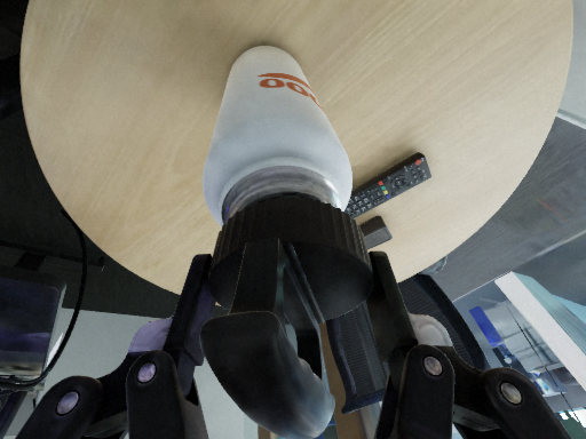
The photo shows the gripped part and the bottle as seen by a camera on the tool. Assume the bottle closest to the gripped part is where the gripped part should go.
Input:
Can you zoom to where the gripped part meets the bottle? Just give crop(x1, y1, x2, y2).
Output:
crop(90, 79, 450, 439)
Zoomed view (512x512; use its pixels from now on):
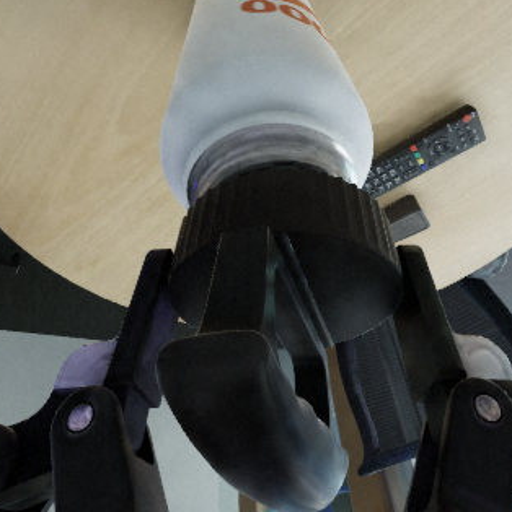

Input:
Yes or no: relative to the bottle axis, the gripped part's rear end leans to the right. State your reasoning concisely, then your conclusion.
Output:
Leading end at [285, 245]
50 mm back along its center line: [288, 417]
If it were straight, that would be at [309, 414]
The difference has a component of 21.5 px to the left
At about 4.3 px/mm, that's 21.5 / 4.3 = 5.0 mm
Its rear end leans asin(5.0 / 50) = 6° that way, so its leading end points to the right
Answer: No

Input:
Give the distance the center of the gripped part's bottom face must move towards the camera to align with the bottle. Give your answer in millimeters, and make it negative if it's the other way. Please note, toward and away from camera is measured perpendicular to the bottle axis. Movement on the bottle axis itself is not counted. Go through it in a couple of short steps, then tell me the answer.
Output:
Leading end at [285, 245], bottle at [277, 224]
Gap along the axis ≈ 10.0 mm
Pushed straight on, it lands at [282, 223]
Its miss has a component of 0.9 px nearer to the camera
Scale that way ≈ 1.86 px/mm
Offset = 0.9 / 1.86 = 0.5 mm
Answer: -0.5
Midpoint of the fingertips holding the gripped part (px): [285, 246]
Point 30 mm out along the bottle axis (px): [286, 300]
